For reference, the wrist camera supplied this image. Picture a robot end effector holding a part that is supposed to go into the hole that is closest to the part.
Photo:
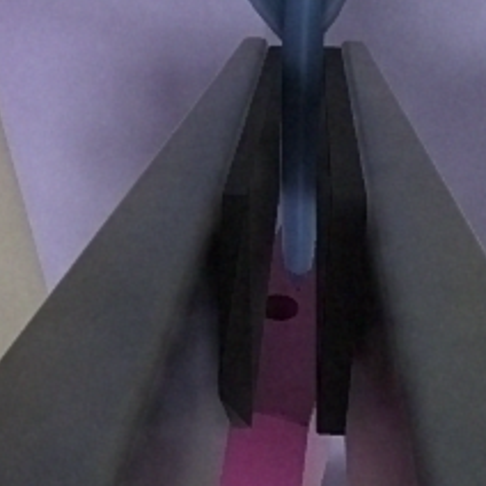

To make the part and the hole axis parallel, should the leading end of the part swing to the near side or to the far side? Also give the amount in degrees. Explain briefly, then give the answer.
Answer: If it were straight, the part would be seen about 51° from end-on
It's seen about 40° from end-on
Its rear end leans 51 - 40 = 11° to the near side, so its leading end points to the far side
Answer: Near side, 11°
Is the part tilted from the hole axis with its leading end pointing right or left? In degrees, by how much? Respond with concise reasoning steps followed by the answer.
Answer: Leading end at x=297, y=291
50 mm back along its center line: x=297, y=94
If it were straight, that would be at x=316, y=72
The difference has a component of 17.6 px left
At about 5.76 px/mm, that's 17.6 / 5.76 = 3.1 mm
Its rear end leans asin(3.1 / 50) = 4° that way, so its leading end points right
Answer: Right, 4°
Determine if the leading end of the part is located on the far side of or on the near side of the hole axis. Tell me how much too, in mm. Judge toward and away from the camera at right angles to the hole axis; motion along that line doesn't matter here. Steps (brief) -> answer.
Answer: Leading end at x=297, y=291, hole at x=278, y=307
Gap along the axis ≈ 2.6 mm
Pushed straight in, it lands at x=296, y=300
Its miss has a component of 8.2 px to the far side
Scale that way ≈ 2.97 px/mm
Offset = 8.2 / 2.97 = 2.8 mm
Answer: Far side, 2.8 mm
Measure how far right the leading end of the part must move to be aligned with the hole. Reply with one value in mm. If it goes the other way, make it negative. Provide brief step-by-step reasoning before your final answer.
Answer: Leading end at x=297, y=291, hole at x=278, y=307
Gap along the axis ≈ 2.6 mm
Pushed straight in, it lands at x=296, y=300
Its miss has a component of 17.5 px right
Scale that way ≈ 4.49 px/mm
Offset = 17.5 / 4.49 = 3.9 mm
Answer: -3.9
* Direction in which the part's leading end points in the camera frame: [0.00, 0.79, 0.61]
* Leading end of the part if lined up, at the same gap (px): x=279, y=297
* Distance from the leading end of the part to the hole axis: 4.8 mm
